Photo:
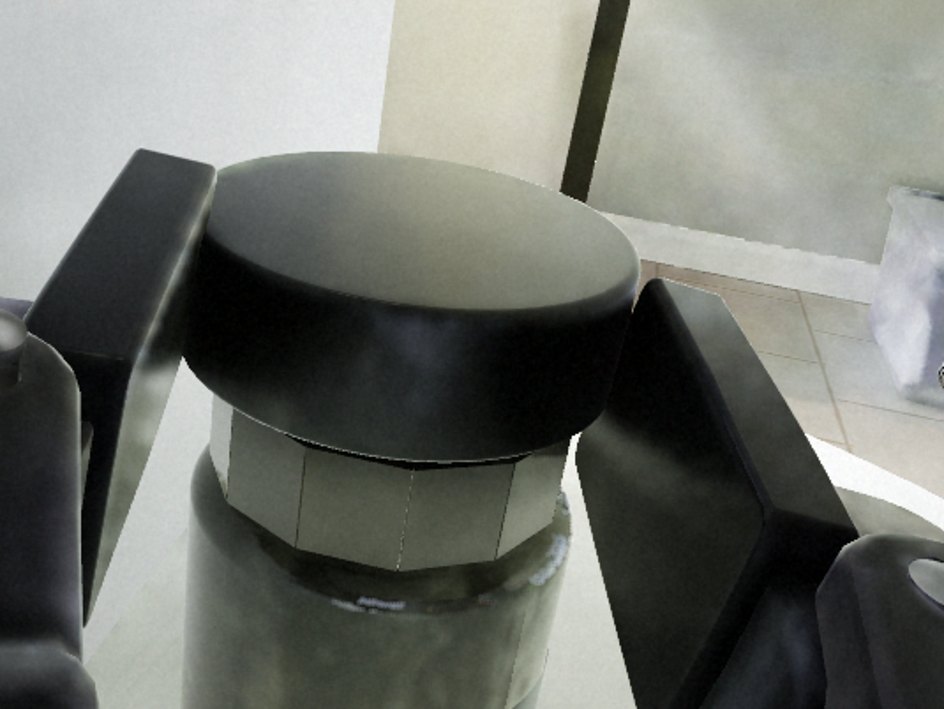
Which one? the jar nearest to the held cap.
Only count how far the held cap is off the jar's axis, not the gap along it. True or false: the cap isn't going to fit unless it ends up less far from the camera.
False
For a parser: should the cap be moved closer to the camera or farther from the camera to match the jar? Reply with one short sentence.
It should be moved farther from the camera.
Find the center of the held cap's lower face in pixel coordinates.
(395, 349)
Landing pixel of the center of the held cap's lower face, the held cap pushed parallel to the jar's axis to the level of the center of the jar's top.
(391, 380)
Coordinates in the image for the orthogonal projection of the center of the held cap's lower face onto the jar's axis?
(403, 341)
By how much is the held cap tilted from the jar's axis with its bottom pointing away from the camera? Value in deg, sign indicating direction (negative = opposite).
1
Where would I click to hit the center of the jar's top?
(399, 372)
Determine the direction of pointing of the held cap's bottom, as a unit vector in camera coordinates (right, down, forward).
[-0.12, 0.89, 0.44]
